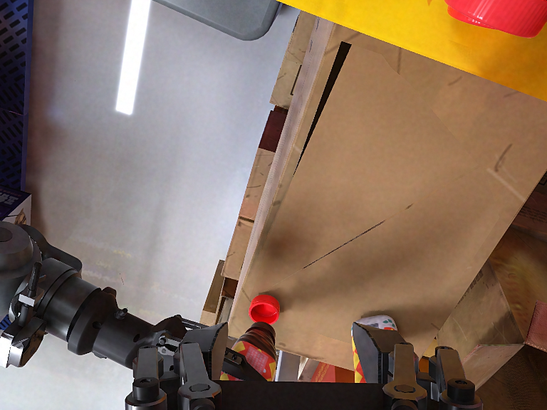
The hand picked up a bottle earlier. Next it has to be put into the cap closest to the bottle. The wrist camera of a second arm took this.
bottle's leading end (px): (262, 333)
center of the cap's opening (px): (263, 314)
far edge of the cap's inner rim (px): (262, 323)
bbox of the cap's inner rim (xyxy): [250, 304, 276, 324]
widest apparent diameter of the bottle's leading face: 27 px
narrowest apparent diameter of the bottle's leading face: 22 px
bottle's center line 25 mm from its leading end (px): (257, 345)
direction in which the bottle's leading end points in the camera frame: [0.22, -0.34, 0.92]
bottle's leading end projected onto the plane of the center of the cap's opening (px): (265, 315)

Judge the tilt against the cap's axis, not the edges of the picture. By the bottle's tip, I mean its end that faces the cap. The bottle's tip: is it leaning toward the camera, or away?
away

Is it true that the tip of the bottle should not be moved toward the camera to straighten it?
No

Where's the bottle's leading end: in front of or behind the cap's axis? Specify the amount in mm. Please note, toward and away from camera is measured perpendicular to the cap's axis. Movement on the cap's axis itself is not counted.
1.5 mm behind

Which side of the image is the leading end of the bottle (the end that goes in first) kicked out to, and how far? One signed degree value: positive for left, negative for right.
-8°

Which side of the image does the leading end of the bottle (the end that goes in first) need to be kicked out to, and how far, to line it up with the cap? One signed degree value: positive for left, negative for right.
8°

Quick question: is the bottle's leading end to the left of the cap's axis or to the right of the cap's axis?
right

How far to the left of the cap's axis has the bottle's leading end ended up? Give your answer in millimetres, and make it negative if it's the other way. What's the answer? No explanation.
-2.5
